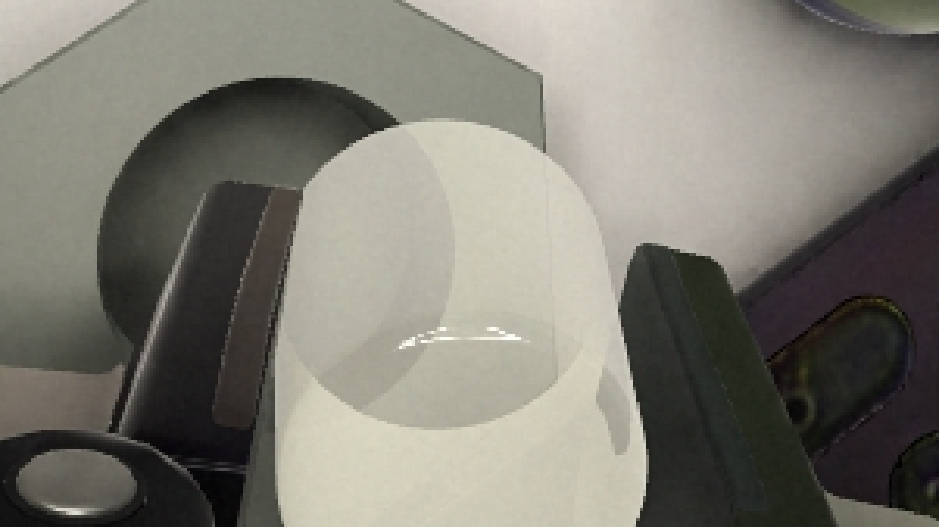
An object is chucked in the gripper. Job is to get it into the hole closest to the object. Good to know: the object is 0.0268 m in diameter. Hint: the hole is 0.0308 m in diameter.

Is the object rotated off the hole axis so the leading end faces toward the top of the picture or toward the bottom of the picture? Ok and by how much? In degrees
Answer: 12° up

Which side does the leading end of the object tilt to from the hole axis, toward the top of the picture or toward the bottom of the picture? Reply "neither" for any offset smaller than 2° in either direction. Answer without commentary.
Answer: Up
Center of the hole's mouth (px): (282, 255)
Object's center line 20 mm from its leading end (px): (452, 379)
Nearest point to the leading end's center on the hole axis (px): (305, 273)
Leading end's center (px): (441, 279)
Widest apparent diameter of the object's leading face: 332 px
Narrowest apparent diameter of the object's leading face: 310 px

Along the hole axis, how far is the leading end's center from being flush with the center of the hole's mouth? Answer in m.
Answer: Hard to tell from nearly end-on: probably 0.0060 to 0.0200 m. A look from the side would help.
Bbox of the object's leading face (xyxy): [274, 119, 604, 429]
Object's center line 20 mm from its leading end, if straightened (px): (515, 316)
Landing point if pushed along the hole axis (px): (406, 262)
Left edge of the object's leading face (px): (273, 274)

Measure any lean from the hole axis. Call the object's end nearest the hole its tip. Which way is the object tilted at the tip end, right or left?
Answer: Right

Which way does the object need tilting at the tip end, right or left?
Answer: Left

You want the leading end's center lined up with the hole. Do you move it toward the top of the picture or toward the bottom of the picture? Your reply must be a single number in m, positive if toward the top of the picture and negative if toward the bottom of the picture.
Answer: +0.0009
